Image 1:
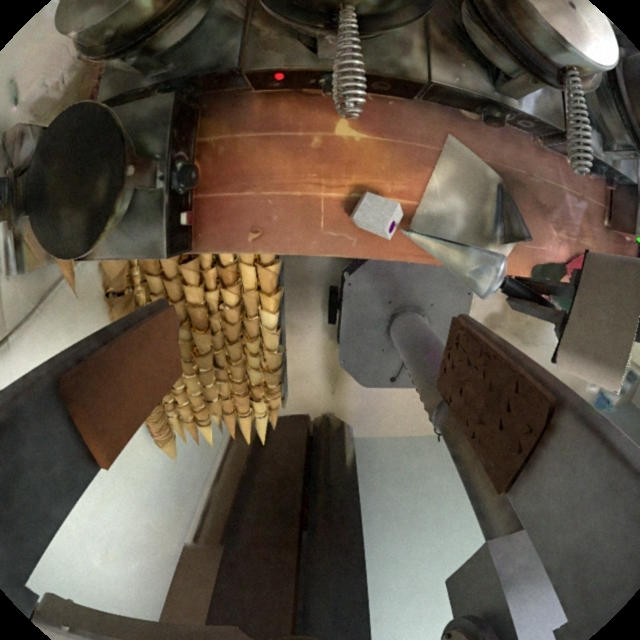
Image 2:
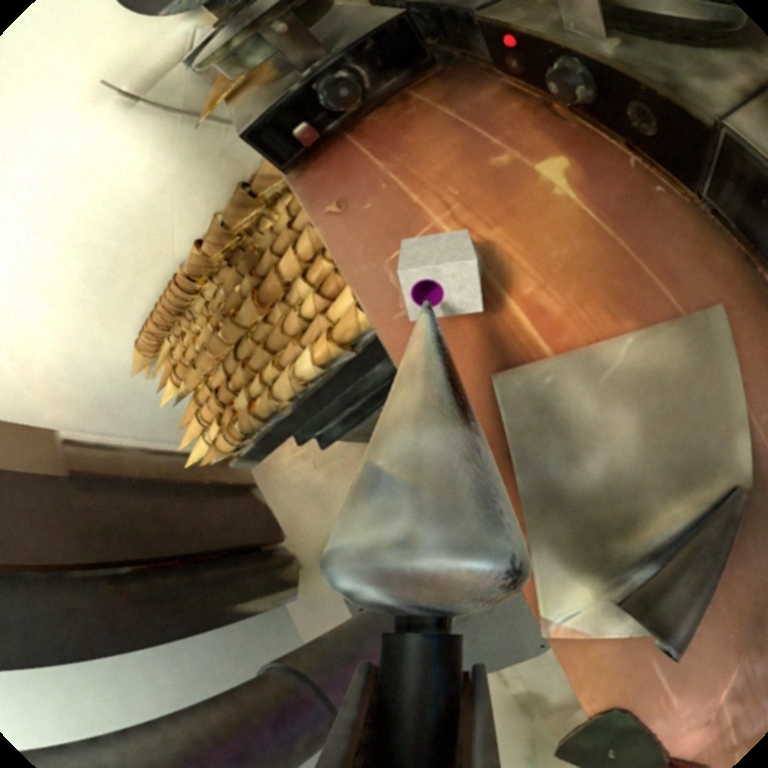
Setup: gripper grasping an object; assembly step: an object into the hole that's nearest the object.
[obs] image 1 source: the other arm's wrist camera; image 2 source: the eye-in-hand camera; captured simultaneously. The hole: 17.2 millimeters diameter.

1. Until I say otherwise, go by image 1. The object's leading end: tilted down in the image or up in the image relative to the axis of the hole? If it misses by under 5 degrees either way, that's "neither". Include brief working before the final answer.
Leading end at (400, 229)
50 mm back along its center line: (433, 245)
If it were straight, that would be at (433, 243)
The difference has a component of 1.3 px down in the image
At about 0.74 px/mm, that's 1.3 / 0.74 = 1.8 mm
Its tail end leans asin(1.8 / 50) = 2° that way, so its leading end points up in the image
So: neither

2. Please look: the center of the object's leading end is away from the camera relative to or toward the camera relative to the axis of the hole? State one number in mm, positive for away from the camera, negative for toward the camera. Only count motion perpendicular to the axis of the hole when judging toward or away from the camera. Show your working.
Image 1: leading end at (400, 229), hole at (392, 227)
Image 2: leading end at (426, 301), hole at (427, 293)
Let g be the gap along the axis, d the offset away from image 1's camera, and s the offset downward in image 1
s ≈ -0.9 mm
In image 1 it looks 11.7 mm out along the axis: 0.94 g + 0.33 d = 11.7
In image 2 it looks 4.3 mm out along the axis: 0.49 g + 0.77 d + 0.41 s = 4.3
Solving: g = 13.3 mm, d = -2.4 mm
So: -2.4

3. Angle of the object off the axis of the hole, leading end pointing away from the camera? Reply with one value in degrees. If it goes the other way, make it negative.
-5
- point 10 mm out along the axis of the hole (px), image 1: (398, 229)
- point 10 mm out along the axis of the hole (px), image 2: (427, 302)
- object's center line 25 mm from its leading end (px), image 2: (427, 330)
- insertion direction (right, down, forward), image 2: [0.09, -0.69, 0.72]
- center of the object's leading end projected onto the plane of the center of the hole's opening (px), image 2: (426, 289)
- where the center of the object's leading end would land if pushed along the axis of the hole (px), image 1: (391, 226)

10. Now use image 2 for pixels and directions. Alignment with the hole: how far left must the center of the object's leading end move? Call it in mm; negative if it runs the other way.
-0.3
